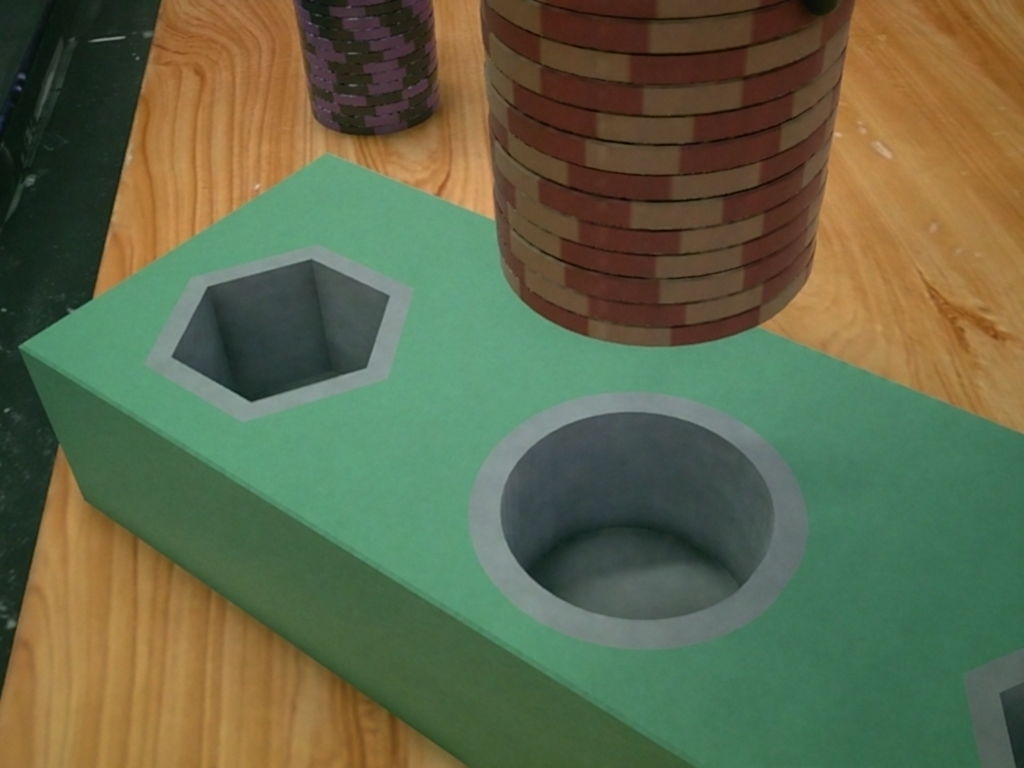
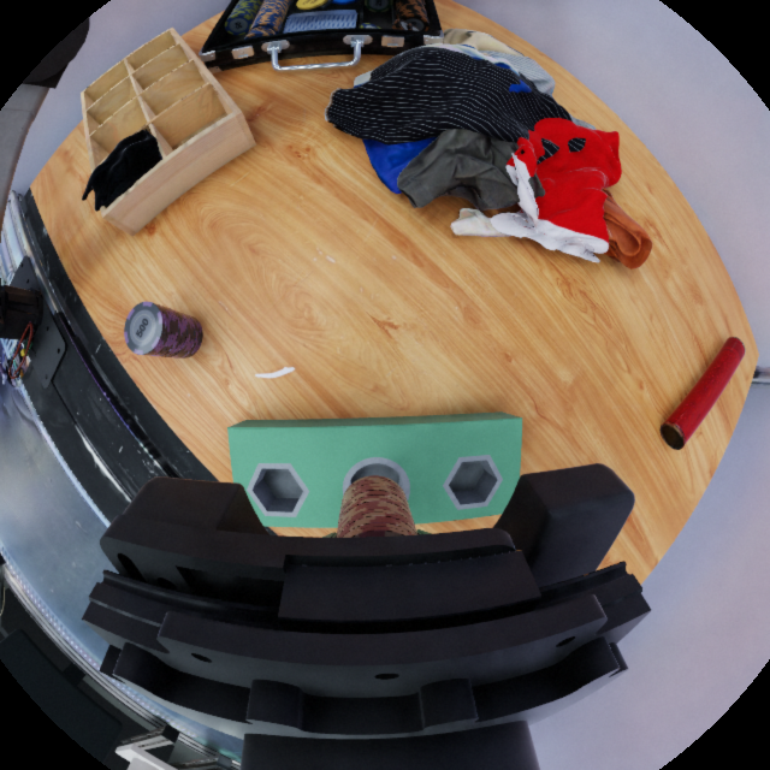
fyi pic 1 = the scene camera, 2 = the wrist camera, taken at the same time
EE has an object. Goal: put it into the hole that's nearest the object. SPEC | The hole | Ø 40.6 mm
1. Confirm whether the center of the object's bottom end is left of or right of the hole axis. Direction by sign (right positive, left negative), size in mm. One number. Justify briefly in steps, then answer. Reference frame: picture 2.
Leading end at (374, 505), hole at (376, 489)
Gap along the axis ≈ 42.5 mm
Pushed straight in, it lands at (372, 482)
Its miss has a component of 3.6 px left
Scale that way ≈ 1.38 px/mm
Offset = 3.6 / 1.38 = 2.6 mm
Answer: -2.6
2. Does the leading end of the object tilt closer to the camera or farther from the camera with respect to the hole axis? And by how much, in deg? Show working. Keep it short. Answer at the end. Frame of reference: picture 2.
If it were straight, the object would be seen about 23° from end-on
It's seen about 25° from end-on
Its tail end leans 25 - 23 = 2° farther from the camera, so its leading end points closer to the camera
Answer: Closer, 2°
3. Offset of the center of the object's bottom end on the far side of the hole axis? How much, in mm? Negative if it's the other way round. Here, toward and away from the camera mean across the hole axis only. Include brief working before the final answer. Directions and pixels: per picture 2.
Picture 2: leading end at (374, 505), hole at (376, 489)
Picture 1: leading end at (654, 246), hole at (636, 506)
Let g be the gap along the axis, d the offset away from picture 2's camera, and s the offset to the right in picture 2
s ≈ -2.6 mm
In picture 2 it looks 9.5 mm out along the axis: 0.35 g + 0.94 d + 0.01 s = 9.5
In picture 1 it looks 33.0 mm out along the axis: 0.66 g - 0.68 d - 0.32 s = 33.0
Solving: g = 42.8 mm, d = -5.8 mm
Answer: -5.8
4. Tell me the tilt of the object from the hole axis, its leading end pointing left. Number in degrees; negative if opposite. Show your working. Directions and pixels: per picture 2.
Leading end at (374, 505)
30 mm back along its center line: (376, 529)
If it were straight, that would be at (376, 528)
The difference has a component of 0.9 px left
At about 1.94 px/mm, that's 0.9 / 1.94 = 0.5 mm
Its tail end leans asin(0.5 / 30) = 1° that way, so its leading end points right
Answer: -1
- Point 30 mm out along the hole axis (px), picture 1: (645, 353)
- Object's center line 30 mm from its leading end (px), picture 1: (661, 22)
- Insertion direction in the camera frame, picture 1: [0.03, 0.74, 0.67]
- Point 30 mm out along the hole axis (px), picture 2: (378, 505)
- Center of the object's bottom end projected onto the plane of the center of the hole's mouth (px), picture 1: (639, 474)
